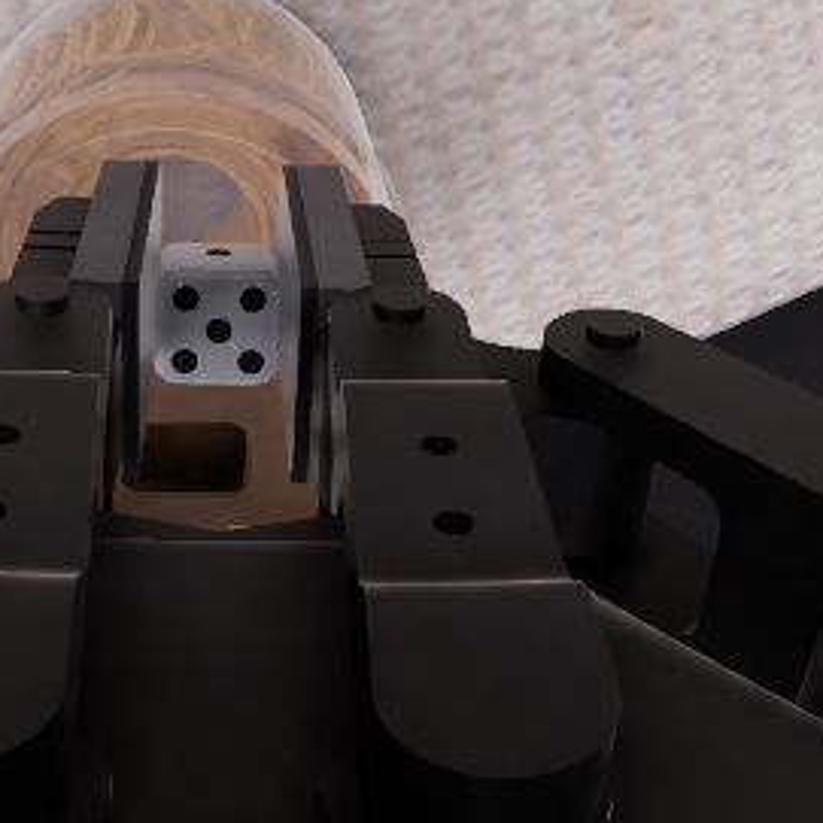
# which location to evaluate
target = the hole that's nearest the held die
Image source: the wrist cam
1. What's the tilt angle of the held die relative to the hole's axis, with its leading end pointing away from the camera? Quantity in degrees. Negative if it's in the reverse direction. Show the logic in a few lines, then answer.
If it were straight, the held die would be seen about 61° from end-on
It's seen about 70° from end-on
Its rear end leans 70 - 61 = 9° further from the camera, so its leading end points nearer to the camera
=> -9
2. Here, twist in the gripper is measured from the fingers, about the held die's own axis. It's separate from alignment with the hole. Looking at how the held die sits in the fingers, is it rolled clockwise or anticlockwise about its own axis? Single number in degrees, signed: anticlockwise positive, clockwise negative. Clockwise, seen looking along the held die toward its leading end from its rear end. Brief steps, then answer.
Across its leading end, its midline runs from (156, 369) to (273, 370)
Square in the fingers, that would run from (156, 368) to (273, 371)
So it's rolled about 2° anticlockwise
=> +2
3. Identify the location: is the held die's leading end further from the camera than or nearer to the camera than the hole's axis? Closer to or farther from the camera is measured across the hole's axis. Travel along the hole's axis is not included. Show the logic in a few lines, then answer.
Leading end at (214, 370), hole at (185, 455)
Gap along the axis ≈ 10.2 mm
Pushed straight in, it lands at (213, 438)
Its miss has a component of 18.2 px further from the camera
Scale that way ≈ 4.18 px/mm
Offset = 18.2 / 4.18 = 4.4 mm
=> further
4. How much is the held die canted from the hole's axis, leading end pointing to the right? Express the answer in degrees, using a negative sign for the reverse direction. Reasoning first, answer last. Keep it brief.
Leading end at (214, 370)
10 mm back along its center line: (216, 293)
If it were straight, that would be at (216, 298)
The difference has a component of 0.5 px to the right
At about 8.25 px/mm, that's 0.5 / 8.25 = 0.1 mm
Its rear end leans asin(0.1 / 10) = 1° that way, so its leading end points to the left
=> -1
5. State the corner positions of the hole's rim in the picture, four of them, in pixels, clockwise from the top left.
(120, 423), (244, 421), (256, 489), (120, 492)
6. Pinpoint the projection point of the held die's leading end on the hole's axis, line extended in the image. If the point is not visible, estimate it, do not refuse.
(186, 386)
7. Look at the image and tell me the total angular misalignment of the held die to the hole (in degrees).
10
